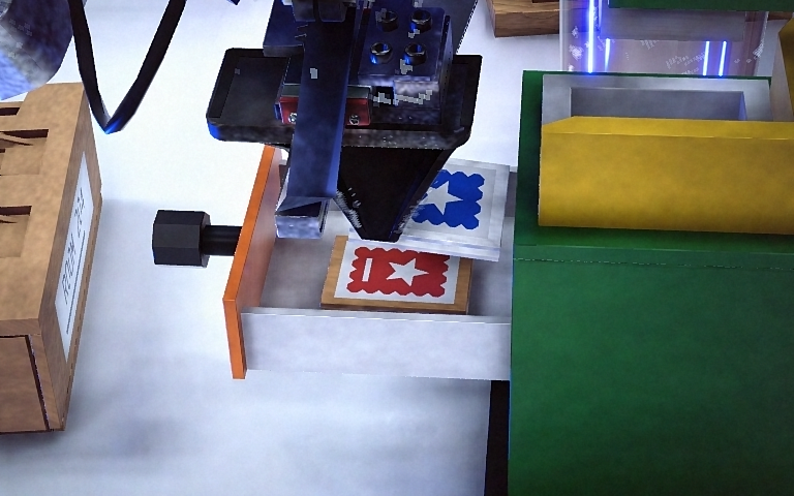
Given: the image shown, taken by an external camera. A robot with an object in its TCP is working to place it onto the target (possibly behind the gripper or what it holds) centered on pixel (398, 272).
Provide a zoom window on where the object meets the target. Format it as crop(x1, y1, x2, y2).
crop(210, 20, 610, 420)
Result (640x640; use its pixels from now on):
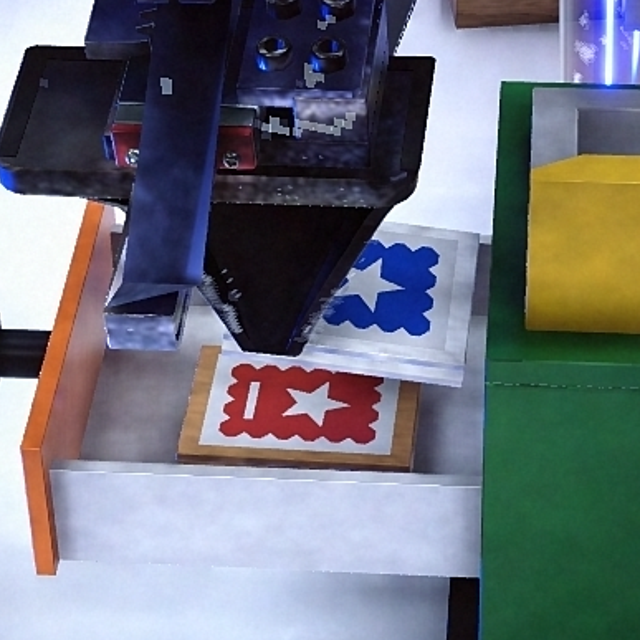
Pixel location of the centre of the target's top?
[302, 403]
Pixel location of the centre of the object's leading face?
[351, 304]
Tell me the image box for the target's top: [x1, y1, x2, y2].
[173, 343, 425, 468]
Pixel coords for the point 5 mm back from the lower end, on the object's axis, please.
[353, 285]
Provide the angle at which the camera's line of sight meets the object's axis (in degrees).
42°
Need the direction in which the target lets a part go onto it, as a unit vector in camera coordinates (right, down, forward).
[0.03, 0.78, 0.62]
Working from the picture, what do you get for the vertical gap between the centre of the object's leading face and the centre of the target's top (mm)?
22 mm
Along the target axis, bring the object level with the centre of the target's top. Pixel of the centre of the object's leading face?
[353, 402]
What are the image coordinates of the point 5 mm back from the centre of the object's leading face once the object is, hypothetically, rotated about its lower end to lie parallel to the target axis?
[351, 281]
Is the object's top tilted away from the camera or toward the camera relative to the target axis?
Toward
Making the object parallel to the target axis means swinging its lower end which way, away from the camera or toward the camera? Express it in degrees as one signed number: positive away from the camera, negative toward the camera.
-11
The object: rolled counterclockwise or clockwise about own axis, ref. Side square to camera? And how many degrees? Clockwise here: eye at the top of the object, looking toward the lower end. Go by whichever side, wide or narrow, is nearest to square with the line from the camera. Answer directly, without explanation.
Clockwise, 2°
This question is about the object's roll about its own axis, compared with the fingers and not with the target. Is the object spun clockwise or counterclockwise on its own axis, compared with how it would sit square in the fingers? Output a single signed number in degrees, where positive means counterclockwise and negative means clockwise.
-1
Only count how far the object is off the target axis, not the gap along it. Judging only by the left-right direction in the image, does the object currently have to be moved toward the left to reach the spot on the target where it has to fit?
Yes
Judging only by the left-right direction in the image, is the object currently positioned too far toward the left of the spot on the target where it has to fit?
No
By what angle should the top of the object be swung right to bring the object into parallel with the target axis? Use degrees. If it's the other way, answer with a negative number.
-4
